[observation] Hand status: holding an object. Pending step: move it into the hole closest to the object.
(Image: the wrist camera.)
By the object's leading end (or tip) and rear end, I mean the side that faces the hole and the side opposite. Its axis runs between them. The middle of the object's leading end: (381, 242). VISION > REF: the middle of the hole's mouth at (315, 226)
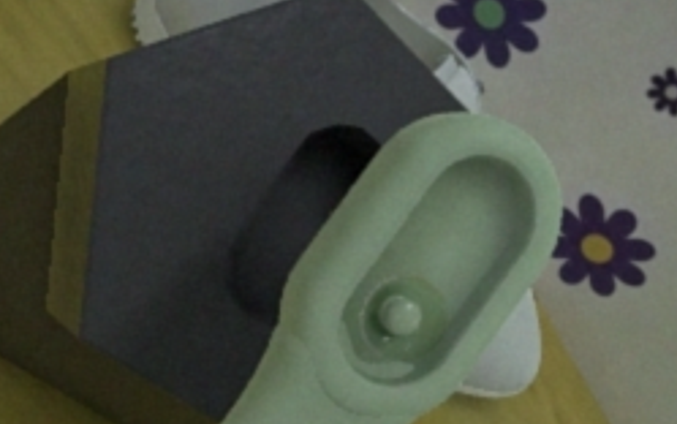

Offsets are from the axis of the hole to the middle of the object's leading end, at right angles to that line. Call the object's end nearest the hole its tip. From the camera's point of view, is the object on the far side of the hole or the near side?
The far side
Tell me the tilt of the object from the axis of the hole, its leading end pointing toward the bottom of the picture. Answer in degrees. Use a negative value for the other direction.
-5
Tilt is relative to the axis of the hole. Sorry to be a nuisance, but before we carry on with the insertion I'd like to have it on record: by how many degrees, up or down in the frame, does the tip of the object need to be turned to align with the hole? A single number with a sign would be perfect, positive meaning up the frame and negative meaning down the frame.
-5°
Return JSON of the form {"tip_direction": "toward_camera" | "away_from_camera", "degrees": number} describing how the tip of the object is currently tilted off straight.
{"tip_direction": "away_from_camera", "degrees": 13}
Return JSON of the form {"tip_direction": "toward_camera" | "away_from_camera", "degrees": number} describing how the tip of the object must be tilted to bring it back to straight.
{"tip_direction": "toward_camera", "degrees": 13}
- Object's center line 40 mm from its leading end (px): (438, 272)
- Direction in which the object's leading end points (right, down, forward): [-0.35, -0.20, 0.92]
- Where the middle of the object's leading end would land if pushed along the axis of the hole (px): (329, 232)
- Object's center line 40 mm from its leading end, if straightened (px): (480, 261)
